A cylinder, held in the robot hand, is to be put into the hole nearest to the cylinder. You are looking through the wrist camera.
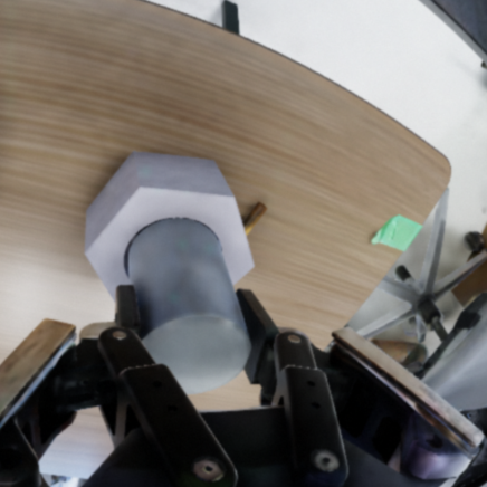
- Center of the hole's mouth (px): (173, 260)
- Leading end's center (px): (174, 257)
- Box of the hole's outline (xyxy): [123, 217, 222, 297]
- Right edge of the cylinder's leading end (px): (219, 248)
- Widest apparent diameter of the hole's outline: 99 px
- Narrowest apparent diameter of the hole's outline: 79 px
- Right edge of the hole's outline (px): (222, 249)
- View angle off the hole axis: 38 degrees
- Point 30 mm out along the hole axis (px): (183, 303)
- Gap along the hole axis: 1.8 mm
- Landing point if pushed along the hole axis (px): (174, 255)
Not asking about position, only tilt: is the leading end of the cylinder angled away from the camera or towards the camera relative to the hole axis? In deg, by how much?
1 degree away
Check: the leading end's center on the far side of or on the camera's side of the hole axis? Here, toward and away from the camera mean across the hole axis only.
Camera's side
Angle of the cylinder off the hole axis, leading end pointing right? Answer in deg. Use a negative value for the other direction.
1
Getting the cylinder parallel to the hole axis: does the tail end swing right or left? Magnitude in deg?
1 degree right
